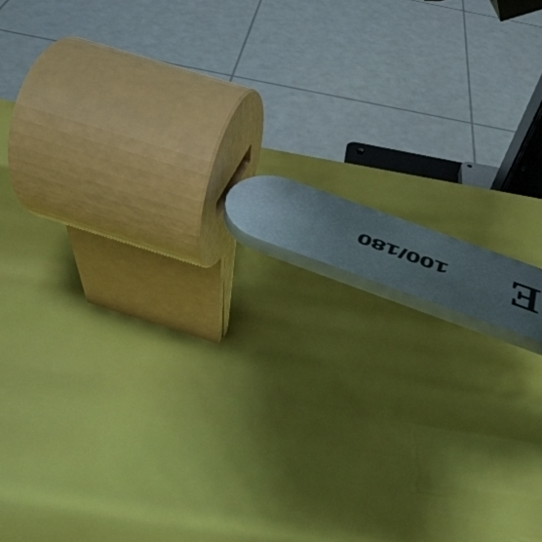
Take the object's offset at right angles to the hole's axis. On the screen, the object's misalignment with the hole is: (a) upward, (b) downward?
(b) downward
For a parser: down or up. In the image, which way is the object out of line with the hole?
down
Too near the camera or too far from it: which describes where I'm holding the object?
Too near the camera.
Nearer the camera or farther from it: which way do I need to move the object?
Farther from it.
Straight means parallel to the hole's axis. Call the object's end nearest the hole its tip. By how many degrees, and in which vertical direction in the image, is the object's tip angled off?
3° up
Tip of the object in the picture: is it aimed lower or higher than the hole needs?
higher
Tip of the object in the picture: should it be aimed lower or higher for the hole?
lower
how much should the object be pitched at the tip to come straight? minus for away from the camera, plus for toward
+2°
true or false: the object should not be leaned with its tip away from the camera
true
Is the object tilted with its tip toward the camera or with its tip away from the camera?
It's tilted 2° with its tip away from the camera.
